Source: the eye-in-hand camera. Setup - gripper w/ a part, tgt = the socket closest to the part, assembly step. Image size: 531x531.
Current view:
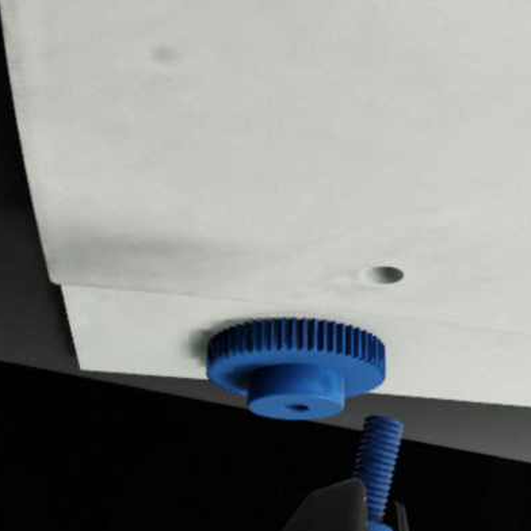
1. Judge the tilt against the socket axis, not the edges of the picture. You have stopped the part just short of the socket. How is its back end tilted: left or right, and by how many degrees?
Left, 14°

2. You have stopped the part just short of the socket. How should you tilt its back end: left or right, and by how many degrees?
Right, 14°
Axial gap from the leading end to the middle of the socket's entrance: 34.6 mm
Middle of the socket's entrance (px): [383, 276]

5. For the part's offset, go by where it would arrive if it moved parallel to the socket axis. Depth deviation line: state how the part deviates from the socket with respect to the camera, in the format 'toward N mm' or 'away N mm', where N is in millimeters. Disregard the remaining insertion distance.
toward 4.9 mm
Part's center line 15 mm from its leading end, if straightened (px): [385, 496]
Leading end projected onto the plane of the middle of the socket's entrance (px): [382, 266]
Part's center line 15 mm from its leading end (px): [367, 494]
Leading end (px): [384, 422]
